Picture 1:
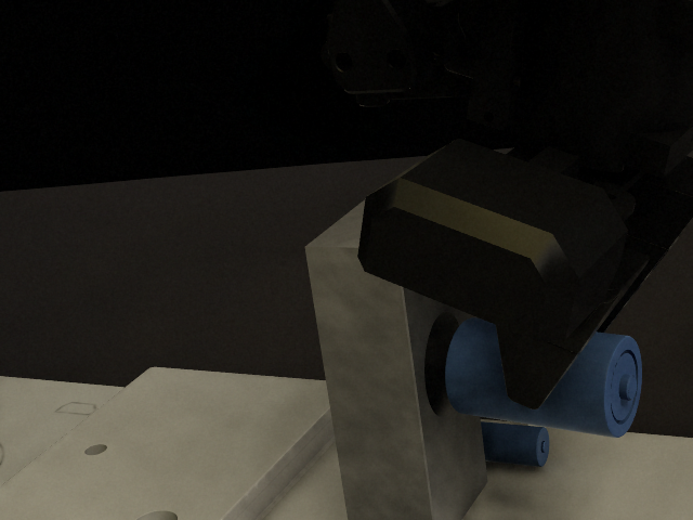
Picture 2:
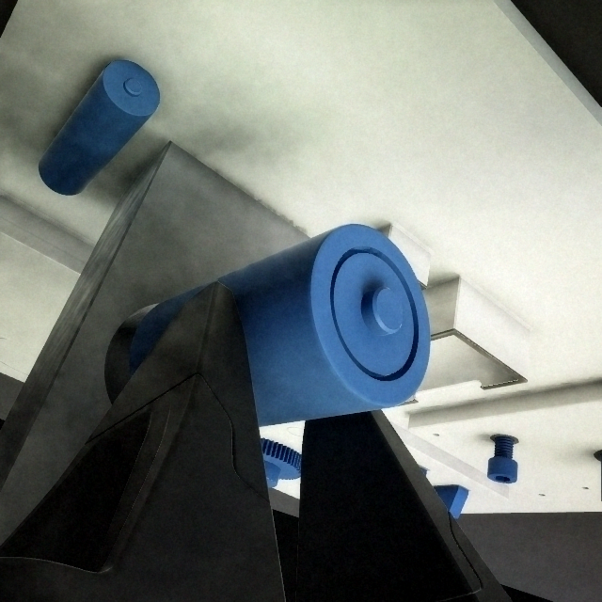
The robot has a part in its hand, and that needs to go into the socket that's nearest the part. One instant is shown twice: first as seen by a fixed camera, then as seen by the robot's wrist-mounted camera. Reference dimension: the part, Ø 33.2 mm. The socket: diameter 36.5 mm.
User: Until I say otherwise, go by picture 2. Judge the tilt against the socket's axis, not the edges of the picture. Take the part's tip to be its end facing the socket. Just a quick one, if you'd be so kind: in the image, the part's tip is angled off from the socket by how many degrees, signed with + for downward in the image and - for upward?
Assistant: -4°
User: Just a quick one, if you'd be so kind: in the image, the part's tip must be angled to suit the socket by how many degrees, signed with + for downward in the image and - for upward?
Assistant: +4°
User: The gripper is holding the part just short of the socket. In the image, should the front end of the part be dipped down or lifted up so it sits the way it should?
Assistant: down
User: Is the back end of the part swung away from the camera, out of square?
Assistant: Yes
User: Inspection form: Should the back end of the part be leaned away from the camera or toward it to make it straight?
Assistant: The back end should be leaned 6° toward the camera.
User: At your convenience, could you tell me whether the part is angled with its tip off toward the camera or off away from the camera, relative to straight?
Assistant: Toward
